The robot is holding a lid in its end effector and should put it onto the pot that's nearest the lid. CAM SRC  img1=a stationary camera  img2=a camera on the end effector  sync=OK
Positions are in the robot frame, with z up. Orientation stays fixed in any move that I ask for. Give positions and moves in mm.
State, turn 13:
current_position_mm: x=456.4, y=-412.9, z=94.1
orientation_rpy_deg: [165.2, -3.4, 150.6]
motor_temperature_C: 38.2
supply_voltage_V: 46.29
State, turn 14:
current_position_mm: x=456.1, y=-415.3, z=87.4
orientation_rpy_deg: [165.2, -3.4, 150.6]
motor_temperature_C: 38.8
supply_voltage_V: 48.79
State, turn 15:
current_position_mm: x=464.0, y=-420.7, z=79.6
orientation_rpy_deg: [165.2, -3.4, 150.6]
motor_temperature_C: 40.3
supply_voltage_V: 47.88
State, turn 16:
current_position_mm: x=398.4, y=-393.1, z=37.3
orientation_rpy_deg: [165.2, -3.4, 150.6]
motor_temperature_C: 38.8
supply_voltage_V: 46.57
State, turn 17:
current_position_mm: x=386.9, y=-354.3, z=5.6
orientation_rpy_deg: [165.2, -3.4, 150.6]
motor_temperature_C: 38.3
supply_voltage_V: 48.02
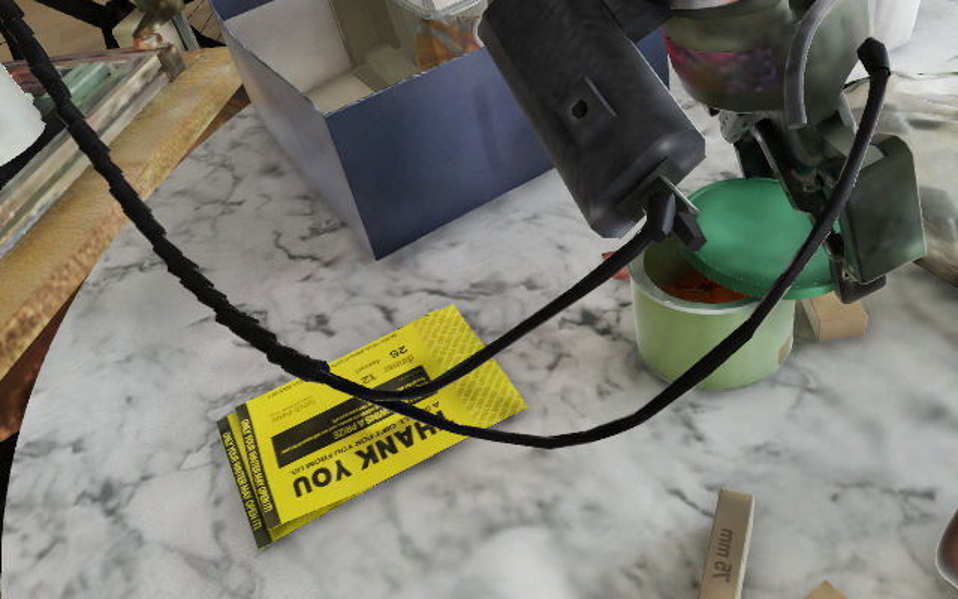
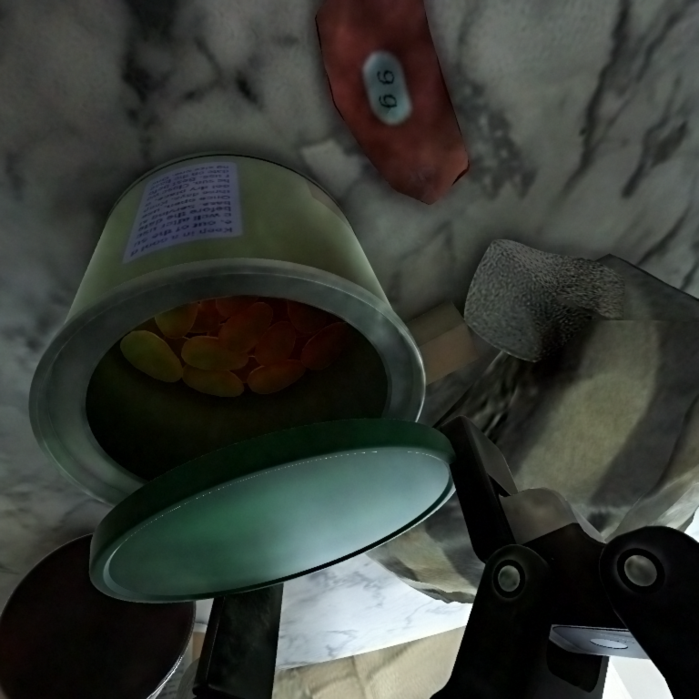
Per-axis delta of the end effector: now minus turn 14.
x=-69.2, y=61.0, z=-81.8

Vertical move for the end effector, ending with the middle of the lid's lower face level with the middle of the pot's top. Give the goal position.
x=386.9, y=-354.3, z=-3.9

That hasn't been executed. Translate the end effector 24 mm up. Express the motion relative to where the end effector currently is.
x=0.0, y=0.0, z=24.0
